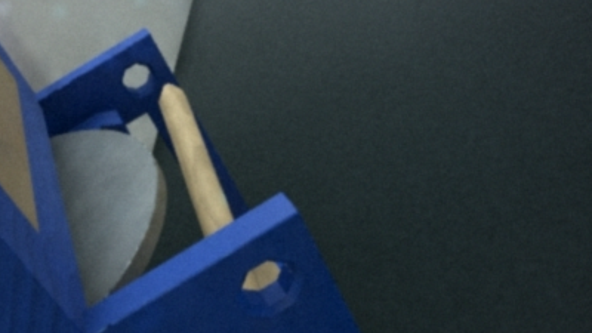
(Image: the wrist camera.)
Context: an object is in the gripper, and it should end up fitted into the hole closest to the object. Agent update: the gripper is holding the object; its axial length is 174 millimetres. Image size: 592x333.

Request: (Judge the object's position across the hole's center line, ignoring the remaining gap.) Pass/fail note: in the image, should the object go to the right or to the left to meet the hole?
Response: To the left
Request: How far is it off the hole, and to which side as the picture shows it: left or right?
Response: 6.2 mm to the right
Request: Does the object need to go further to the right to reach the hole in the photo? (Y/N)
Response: N
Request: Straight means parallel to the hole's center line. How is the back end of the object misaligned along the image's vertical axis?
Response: Tilted down
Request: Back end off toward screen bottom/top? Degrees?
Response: Toward screen bottom, 16.9°
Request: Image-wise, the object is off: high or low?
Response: High
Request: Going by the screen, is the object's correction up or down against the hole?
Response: The correction is down on the screen.
